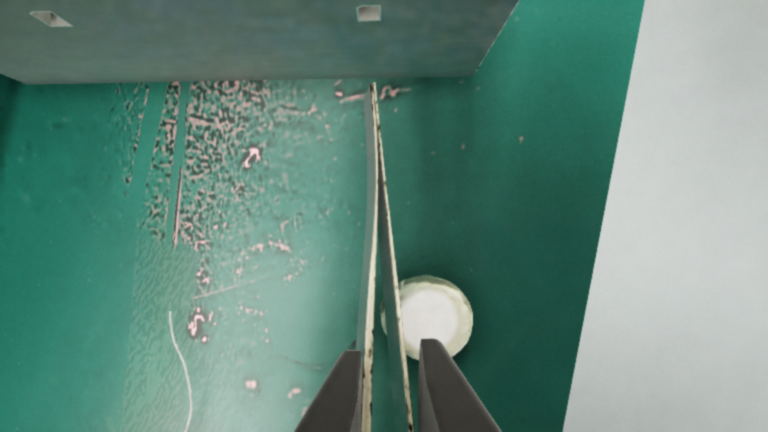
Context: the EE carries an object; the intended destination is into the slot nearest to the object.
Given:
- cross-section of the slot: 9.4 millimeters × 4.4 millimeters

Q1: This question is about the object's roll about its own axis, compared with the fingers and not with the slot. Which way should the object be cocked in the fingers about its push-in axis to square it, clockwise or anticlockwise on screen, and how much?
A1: anticlockwise, 14°

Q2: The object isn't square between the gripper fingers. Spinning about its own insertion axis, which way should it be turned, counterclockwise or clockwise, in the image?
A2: counterclockwise

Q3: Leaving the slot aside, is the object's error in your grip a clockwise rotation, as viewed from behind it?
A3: Yes

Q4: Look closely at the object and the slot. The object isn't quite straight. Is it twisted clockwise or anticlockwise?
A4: clockwise

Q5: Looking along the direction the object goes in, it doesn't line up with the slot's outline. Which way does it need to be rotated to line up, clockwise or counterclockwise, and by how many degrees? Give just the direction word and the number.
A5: counterclockwise 15

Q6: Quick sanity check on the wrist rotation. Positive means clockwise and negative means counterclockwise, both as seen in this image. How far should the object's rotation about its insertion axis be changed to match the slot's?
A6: -15°

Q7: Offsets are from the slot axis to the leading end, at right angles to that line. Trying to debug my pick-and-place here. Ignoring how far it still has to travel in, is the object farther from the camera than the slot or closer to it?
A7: Closer

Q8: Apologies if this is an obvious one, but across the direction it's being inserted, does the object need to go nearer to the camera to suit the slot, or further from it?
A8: further

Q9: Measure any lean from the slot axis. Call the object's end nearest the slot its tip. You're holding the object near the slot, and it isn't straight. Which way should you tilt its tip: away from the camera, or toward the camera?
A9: toward
